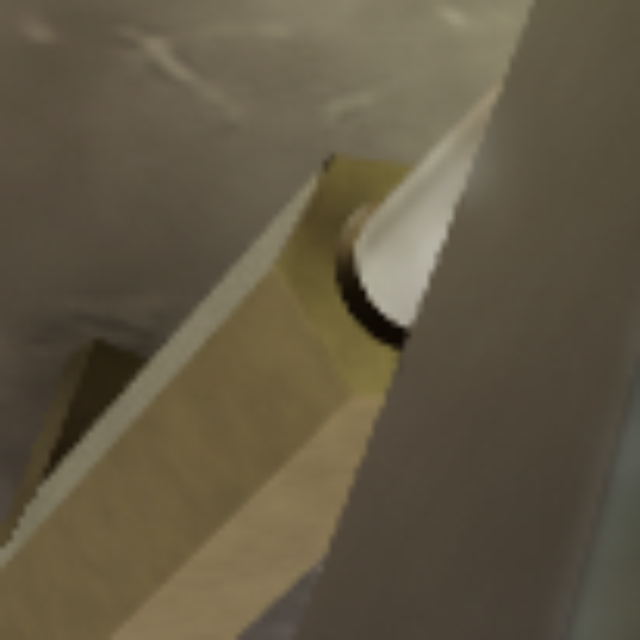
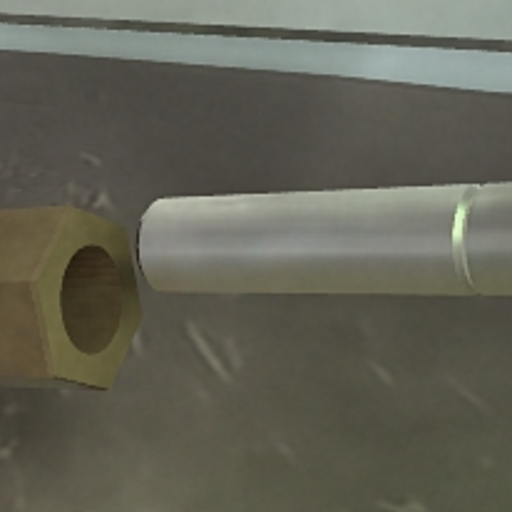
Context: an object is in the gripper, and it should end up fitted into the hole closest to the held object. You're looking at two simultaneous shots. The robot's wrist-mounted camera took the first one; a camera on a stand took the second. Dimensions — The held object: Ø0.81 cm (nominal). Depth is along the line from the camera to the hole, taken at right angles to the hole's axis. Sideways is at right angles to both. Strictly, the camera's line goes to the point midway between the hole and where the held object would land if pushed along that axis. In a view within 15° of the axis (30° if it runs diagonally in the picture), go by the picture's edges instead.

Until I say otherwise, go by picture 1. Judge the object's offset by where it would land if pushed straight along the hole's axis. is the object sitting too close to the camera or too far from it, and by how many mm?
too close to the camera, 4.6 mm
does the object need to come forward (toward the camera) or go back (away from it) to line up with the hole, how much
back, 4.6 mm
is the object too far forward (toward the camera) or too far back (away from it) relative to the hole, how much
too far forward, 4.6 mm
